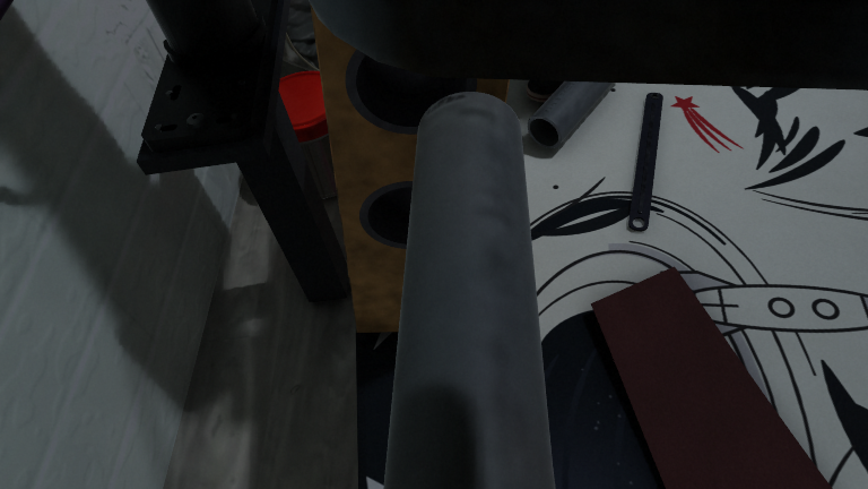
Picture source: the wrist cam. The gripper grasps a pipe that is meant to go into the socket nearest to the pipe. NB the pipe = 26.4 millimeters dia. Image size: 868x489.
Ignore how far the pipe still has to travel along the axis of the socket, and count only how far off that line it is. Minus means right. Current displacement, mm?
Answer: -14.4 mm
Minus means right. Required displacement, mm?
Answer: 14.4 mm
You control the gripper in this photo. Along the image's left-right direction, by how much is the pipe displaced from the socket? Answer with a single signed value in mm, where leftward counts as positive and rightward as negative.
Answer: -14.4 mm
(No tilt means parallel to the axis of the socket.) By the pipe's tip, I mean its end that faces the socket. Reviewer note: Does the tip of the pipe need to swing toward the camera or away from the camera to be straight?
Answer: The tip needs to swing 5° toward the camera.
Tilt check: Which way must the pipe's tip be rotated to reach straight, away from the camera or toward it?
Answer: The tip must be rotated 5° toward the camera.
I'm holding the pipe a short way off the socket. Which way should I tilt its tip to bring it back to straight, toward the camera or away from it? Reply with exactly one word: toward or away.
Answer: toward
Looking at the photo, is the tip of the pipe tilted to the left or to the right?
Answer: To the right.
